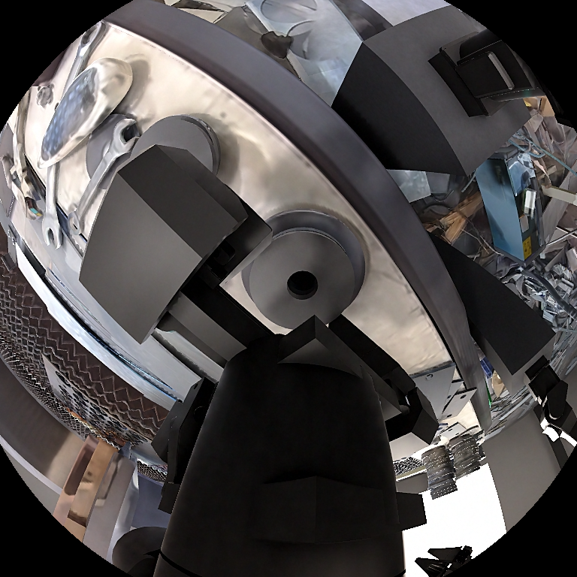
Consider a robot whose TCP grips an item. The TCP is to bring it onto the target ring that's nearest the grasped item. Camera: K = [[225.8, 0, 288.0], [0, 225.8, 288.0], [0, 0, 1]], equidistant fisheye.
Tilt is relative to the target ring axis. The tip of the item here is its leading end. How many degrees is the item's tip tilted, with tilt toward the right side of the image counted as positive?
-2.3°
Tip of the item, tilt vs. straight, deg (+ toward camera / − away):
-6.1°
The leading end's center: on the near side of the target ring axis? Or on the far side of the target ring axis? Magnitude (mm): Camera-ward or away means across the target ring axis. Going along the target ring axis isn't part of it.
0 mm
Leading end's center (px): (302, 281)
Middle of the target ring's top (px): (302, 278)
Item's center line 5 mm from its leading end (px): (302, 284)
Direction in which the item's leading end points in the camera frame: [0.02, -0.40, 0.92]
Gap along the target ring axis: 7 mm
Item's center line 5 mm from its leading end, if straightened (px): (302, 284)
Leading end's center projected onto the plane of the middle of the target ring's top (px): (302, 277)
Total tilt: 6.5°
